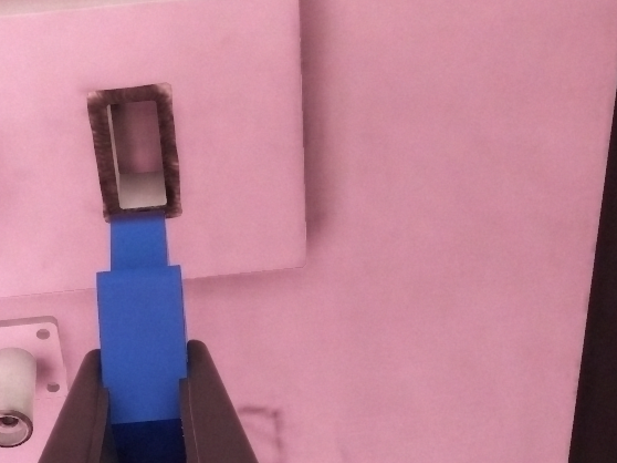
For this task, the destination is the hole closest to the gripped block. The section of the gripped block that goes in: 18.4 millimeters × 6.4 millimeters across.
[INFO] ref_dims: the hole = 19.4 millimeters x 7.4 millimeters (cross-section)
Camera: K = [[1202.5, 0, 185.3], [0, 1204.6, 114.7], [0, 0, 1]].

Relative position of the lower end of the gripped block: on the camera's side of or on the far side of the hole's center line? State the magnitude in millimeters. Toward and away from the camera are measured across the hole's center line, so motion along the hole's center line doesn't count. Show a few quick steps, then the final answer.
Leading end at (144, 266), hole at (137, 157)
Gap along the axis ≈ 33.2 mm
Pushed straight in, it lands at (136, 123)
Its miss has a component of 34.3 px towards the camera
Scale that way ≈ 5.71 px/mm
Offset = 34.3 / 5.71 = 6.0 mm
Answer: Camera's side, 6.0 mm
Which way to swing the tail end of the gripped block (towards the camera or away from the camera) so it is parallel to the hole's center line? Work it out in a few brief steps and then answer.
If it were straight, the gripped block would be seen about 39° from end-on
It's seen about 46° from end-on
Its tail end leans 46 - 39 = 7° away from the camera, so its leading end points towards the camera
Answer: Towards
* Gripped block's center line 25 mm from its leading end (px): (151, 437)
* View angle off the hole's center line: 34 degrees
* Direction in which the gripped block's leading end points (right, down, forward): [-0.06, -0.63, 0.78]
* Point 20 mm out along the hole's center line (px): (141, 239)
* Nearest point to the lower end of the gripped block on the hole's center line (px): (145, 304)
